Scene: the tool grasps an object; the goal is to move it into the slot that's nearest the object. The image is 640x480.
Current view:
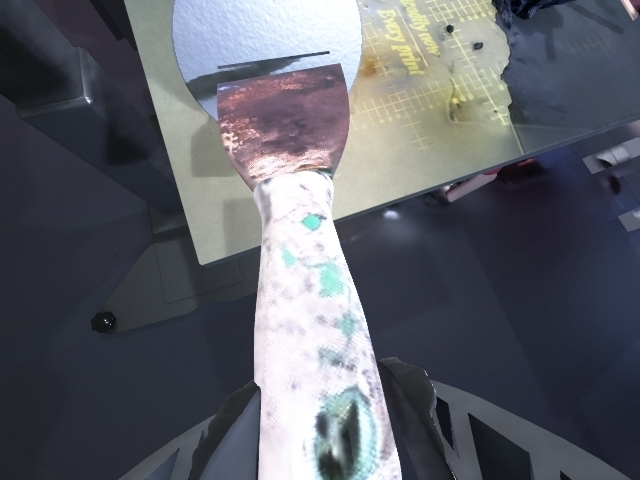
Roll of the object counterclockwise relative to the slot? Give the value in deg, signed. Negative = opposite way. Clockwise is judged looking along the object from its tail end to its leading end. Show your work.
Across its leading end, its midline runs from x=217, y=84 to x=340, y=63
Matched to the slot, that would run from x=215, y=80 to x=340, y=67
So it's rolled about 4° counterclockwise
Answer: +4
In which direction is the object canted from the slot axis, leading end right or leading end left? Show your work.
Leading end at x=279, y=74
50 mm back along its center line: x=284, y=116
If it were straight, that would be at x=293, y=115
The difference has a component of 8.5 px left
At about 1.86 px/mm, that's 8.5 / 1.86 = 4.6 mm
Its tail end leans asin(4.6 / 50) = 5° that way, so its leading end points right
Answer: Right
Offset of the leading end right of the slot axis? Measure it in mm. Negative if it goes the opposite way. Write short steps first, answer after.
Leading end at x=279, y=74, slot at x=274, y=59
Gap along the axis ≈ 30.6 mm
Pushed straight in, it lands at x=272, y=54
Its miss has a component of 0.7 px left
Scale that way ≈ 1.41 px/mm
Offset = 0.7 / 1.41 = 0.5 mm
Answer: -0.5
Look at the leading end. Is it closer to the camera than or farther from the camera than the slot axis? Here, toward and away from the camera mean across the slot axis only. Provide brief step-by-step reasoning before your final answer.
Leading end at x=279, y=74, slot at x=274, y=59
Gap along the axis ≈ 30.6 mm
Pushed straight in, it lands at x=272, y=54
Its miss has a component of 5.8 px closer to the camera
Scale that way ≈ 1.58 px/mm
Offset = 5.8 / 1.58 = 3.7 mm
Answer: Closer
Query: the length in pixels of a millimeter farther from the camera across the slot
1.6
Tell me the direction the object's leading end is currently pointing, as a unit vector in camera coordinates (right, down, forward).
[-0.15, -0.80, 0.58]
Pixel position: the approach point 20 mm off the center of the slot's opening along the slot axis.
x=279, y=72
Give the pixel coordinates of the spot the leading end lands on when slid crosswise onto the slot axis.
x=281, y=79
